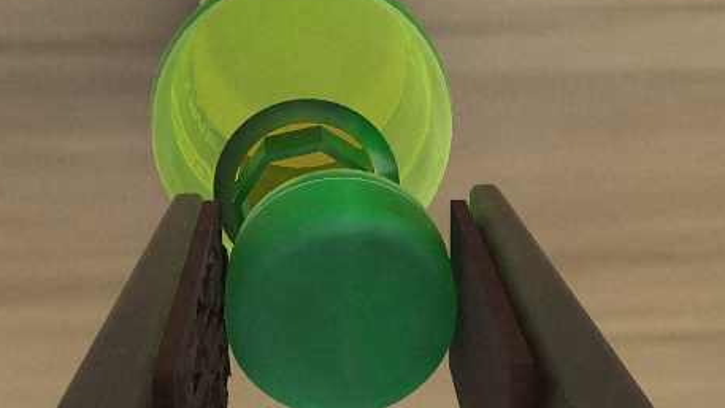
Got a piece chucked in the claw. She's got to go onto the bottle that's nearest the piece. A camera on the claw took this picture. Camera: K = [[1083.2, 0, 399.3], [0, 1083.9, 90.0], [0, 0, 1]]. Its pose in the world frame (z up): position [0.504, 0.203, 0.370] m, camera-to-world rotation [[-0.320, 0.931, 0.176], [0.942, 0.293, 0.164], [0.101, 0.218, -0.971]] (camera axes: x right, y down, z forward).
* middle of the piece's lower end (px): (338, 266)
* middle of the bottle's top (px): (308, 215)
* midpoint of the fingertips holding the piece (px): (339, 284)
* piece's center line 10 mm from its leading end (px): (341, 302)
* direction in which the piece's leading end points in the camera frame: [-0.09, -0.31, 0.95]
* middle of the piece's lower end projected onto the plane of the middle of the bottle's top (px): (330, 204)
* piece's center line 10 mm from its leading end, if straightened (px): (341, 295)
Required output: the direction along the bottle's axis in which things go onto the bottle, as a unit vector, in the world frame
[0.00, 0.00, -1.00]
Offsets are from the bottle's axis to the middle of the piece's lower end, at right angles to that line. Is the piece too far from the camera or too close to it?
Too close to the camera, by 1.6 mm.
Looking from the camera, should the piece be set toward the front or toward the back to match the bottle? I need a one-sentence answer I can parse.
It should be set toward the back.
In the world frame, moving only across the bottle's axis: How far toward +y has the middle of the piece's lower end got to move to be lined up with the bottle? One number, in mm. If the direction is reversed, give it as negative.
-2.8
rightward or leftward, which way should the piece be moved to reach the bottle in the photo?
leftward
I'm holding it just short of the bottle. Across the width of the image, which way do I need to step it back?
To the left.
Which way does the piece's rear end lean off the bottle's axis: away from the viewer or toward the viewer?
away
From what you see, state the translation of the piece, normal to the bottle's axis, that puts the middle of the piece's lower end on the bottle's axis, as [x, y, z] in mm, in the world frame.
[2.9, -2.8, 0.0]
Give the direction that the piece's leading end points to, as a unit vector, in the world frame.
[-0.09, -0.02, -1.00]
